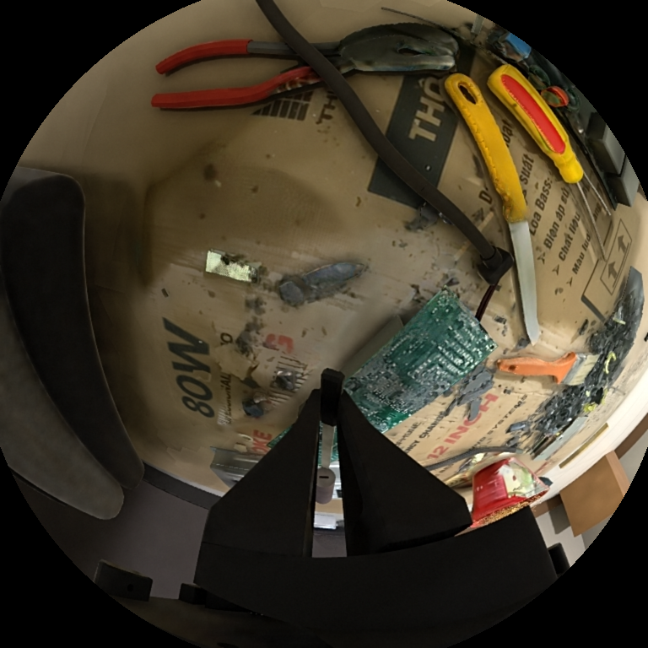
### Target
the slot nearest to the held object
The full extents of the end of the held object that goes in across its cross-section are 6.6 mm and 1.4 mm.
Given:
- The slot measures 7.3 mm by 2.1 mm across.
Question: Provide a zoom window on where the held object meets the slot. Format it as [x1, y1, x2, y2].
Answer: [280, 410, 380, 510]
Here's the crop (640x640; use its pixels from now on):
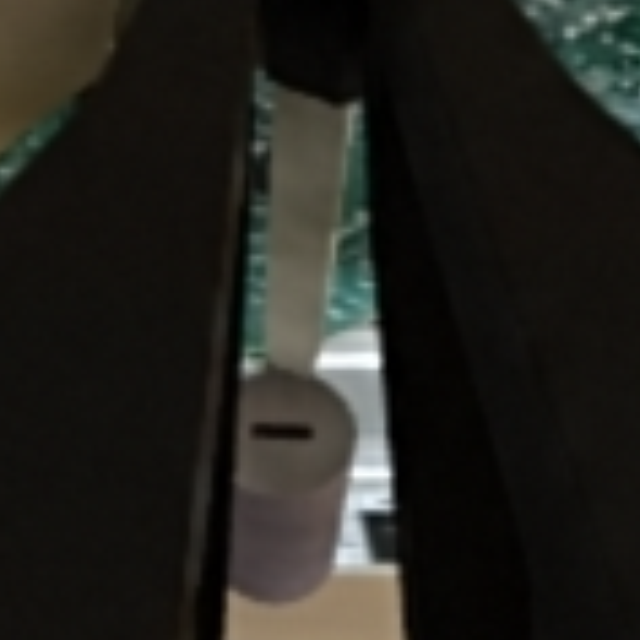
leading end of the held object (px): (289, 369)
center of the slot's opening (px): (282, 432)
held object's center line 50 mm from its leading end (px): (305, 198)
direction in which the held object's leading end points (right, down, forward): [-0.02, 0.80, 0.60]
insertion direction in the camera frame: [-0.02, 0.85, 0.52]
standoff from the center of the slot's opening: 3.0 mm
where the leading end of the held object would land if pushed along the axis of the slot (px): (289, 379)
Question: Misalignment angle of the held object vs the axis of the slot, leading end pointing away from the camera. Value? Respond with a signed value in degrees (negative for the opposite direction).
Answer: +5
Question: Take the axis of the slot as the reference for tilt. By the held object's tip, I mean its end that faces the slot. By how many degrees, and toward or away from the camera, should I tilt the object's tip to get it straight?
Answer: 5 degrees, toward the camera.
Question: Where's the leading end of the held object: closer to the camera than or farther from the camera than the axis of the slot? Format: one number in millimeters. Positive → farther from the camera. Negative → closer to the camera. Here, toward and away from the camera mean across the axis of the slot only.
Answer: +7.3
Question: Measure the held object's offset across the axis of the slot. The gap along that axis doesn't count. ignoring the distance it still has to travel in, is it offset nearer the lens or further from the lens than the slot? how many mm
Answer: further from the lens, 7.3 mm
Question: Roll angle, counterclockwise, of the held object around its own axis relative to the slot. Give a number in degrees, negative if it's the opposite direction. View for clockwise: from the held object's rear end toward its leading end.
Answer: -20
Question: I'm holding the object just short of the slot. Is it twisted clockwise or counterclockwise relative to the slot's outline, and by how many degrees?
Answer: Clockwise, 20 degrees.
